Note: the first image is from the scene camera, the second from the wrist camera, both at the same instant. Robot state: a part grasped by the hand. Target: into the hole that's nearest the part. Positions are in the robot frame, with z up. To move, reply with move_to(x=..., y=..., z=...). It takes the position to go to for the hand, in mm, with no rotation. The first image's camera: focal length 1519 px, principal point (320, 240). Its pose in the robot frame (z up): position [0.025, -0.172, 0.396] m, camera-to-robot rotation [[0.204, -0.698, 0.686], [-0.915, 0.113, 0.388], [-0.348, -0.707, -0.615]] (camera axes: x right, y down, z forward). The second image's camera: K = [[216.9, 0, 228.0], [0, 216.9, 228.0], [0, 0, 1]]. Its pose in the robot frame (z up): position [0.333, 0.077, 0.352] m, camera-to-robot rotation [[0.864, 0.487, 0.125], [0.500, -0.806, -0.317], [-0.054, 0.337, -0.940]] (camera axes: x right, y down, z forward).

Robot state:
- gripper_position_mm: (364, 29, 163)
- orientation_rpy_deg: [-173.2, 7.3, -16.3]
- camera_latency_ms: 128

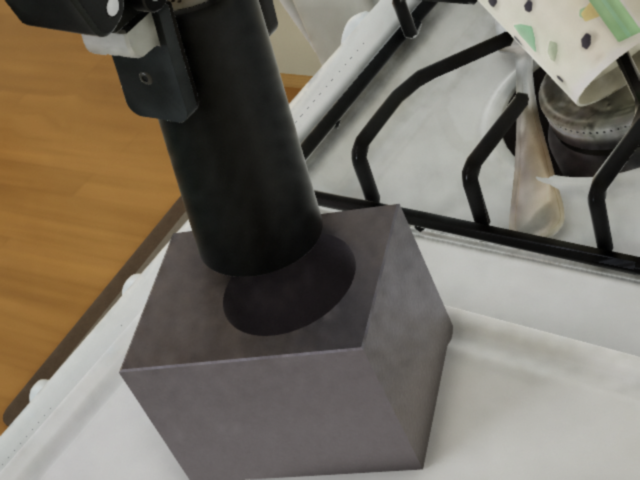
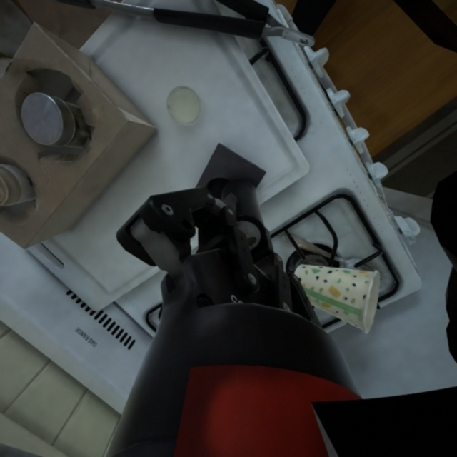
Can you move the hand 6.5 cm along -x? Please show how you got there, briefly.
Now at (364, 29, 163)
Move by (-65, 0, 0)
x: 364 - 65 = 299
y: 29 + 0 = 29
z: 163 + 0 = 163
=> move_to(x=299, y=29, z=163)

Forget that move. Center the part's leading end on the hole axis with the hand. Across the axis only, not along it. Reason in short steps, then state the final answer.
Now at (364, 29, 163)
Move by (-18, -13, 0)
x: 364 - 18 = 346
y: 29 - 13 = 16
z: 163 + 0 = 163
=> move_to(x=346, y=16, z=163)

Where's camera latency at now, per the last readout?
128 ms
